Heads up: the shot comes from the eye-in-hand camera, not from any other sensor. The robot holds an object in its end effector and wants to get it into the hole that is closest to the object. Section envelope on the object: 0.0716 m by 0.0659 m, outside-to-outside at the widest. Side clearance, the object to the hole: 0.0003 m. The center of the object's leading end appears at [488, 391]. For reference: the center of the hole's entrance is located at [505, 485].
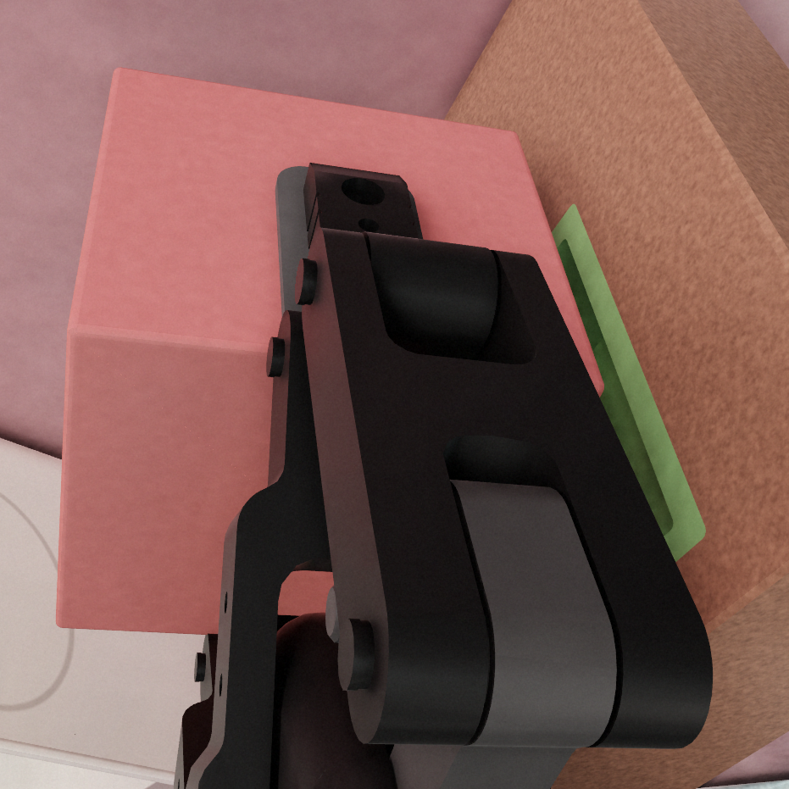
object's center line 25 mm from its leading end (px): [357, 377]
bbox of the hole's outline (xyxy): [400, 236, 675, 733]
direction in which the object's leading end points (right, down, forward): [0.97, 0.10, 0.21]
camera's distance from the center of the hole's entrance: 19.8 cm
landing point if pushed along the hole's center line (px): [533, 402]
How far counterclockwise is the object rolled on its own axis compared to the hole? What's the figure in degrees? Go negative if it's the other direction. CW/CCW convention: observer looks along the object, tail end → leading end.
+1
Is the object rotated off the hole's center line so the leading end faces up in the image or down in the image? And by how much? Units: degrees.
up, 7 deg
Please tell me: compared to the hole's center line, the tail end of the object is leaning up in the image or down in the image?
down
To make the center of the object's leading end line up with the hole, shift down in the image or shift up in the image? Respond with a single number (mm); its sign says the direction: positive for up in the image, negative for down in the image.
-16.7
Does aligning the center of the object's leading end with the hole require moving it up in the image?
no
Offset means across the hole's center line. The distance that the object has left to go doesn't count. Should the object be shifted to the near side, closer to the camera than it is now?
No
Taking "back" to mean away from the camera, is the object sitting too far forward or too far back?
too far forward
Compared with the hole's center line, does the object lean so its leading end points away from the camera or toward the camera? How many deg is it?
toward, 9 deg
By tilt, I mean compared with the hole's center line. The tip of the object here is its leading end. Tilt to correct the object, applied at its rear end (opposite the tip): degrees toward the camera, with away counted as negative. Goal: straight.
9°
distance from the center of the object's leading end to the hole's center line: 17.1 mm
